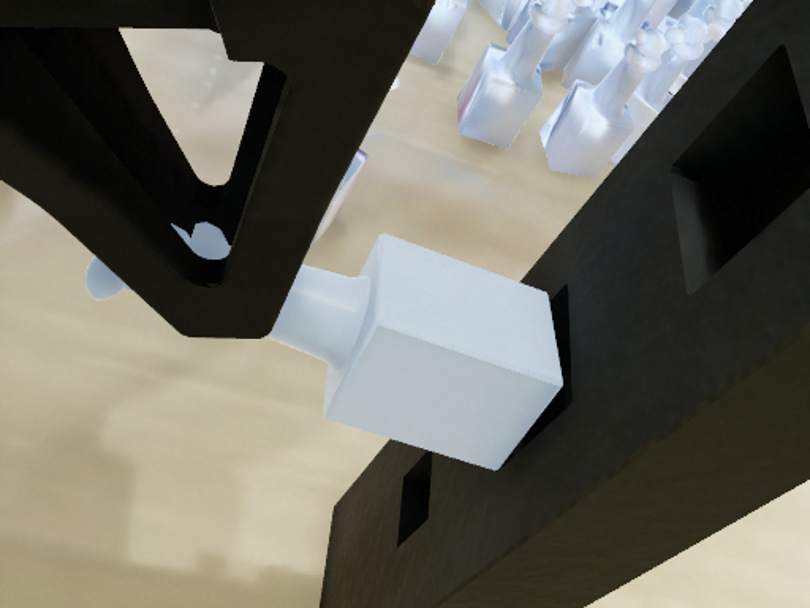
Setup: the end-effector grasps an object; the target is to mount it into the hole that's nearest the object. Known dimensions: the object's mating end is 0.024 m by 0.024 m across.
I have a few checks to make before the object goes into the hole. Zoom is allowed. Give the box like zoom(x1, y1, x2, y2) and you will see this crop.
zoom(180, 218, 570, 608)
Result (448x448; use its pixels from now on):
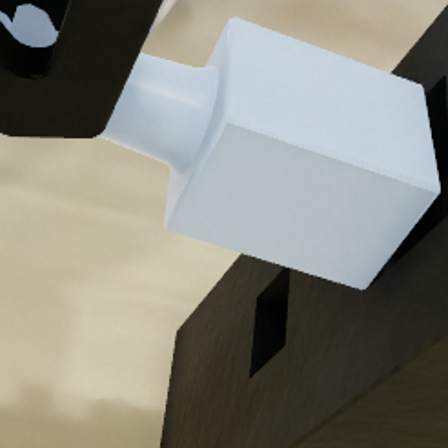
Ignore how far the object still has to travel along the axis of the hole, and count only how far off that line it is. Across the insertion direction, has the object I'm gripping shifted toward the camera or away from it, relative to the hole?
It has shifted away from the camera.
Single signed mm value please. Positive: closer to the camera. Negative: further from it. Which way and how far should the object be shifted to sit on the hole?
1.5
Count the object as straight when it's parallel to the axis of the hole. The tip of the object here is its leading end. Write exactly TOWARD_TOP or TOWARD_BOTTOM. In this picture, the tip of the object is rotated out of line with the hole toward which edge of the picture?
TOWARD_BOTTOM
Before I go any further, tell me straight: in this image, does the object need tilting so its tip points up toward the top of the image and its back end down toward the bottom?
Yes
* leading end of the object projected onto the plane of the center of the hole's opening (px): [400, 189]
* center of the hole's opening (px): [406, 181]
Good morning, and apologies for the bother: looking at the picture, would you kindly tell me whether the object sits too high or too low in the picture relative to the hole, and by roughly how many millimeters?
Too low, by 1.4 mm
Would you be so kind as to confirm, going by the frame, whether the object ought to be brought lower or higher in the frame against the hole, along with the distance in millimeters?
Higher, 1.4 mm
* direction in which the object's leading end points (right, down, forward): [0.92, 0.32, 0.24]
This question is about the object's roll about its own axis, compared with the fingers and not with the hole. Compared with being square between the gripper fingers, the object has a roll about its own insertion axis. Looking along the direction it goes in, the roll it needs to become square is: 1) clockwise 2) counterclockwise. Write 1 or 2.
1
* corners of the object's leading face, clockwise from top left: [425, 83], [444, 191], [364, 294], [355, 184]
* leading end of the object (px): [395, 187]
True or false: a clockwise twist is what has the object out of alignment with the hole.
False
